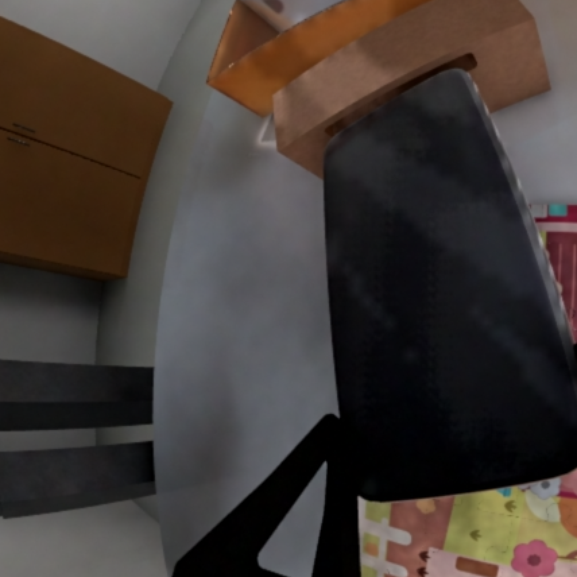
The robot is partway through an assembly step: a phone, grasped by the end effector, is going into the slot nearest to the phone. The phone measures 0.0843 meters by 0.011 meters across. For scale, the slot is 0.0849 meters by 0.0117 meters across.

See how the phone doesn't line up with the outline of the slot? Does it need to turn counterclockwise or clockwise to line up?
clockwise

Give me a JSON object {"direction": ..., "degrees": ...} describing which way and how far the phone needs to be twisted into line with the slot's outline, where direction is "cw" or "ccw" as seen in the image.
{"direction": "cw", "degrees": 4}

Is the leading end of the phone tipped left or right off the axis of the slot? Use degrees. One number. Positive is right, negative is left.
4

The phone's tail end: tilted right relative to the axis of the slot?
no

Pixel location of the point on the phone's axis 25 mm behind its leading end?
[398, 137]

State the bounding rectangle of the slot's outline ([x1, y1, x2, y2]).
[324, 55, 477, 137]

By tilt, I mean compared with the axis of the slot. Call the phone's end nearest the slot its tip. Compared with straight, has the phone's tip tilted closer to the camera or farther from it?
Farther from the camera.

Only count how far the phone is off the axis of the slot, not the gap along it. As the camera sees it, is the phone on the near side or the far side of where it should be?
the far side

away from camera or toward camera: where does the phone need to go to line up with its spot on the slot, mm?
toward camera, 3.7 mm

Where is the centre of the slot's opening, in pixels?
[398, 95]

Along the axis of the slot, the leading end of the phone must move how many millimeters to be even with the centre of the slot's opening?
3.0 mm

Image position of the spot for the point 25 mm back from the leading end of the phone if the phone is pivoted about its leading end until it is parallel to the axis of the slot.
[404, 142]

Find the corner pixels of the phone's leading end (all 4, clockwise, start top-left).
[330, 136], [449, 66], [459, 80], [342, 146]

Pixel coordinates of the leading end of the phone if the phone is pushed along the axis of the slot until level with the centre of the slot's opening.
[390, 103]

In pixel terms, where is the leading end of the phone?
[392, 107]

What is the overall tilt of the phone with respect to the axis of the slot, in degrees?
10
